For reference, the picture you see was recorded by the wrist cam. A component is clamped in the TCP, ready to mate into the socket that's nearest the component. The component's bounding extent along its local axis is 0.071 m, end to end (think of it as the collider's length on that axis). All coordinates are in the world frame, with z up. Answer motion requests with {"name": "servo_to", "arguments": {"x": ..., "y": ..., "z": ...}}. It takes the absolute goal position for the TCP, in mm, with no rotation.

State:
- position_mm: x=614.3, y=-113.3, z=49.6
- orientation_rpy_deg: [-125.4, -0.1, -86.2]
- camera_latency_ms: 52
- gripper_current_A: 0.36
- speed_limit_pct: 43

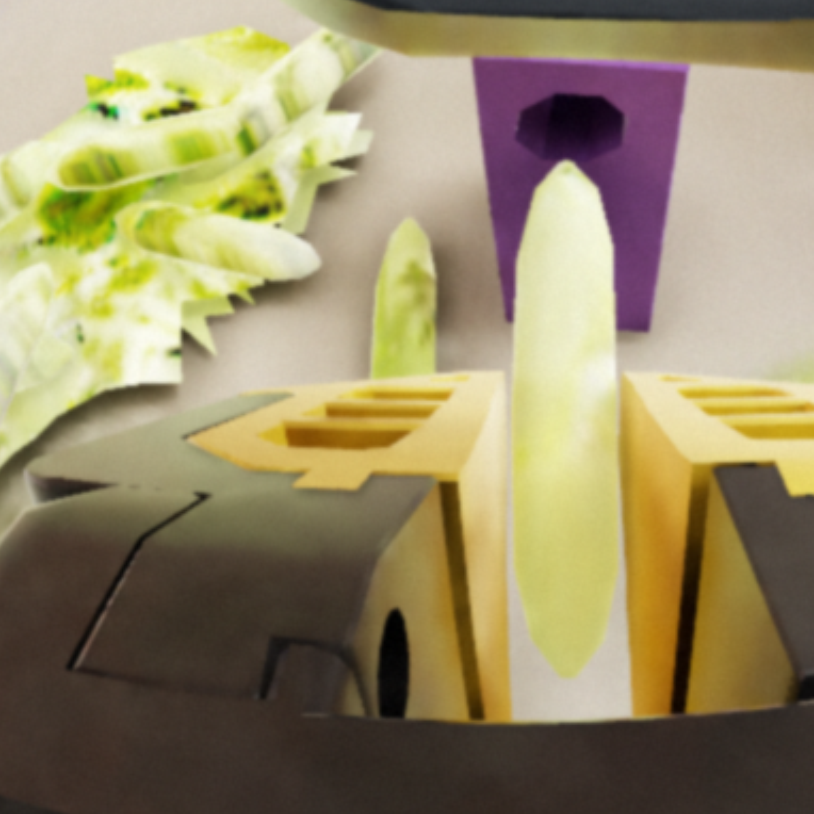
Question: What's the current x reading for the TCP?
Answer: 614.3 mm
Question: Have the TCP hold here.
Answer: {"name": "servo_to", "arguments": {"x": 614.3, "y": -113.3, "z": 49.6}}
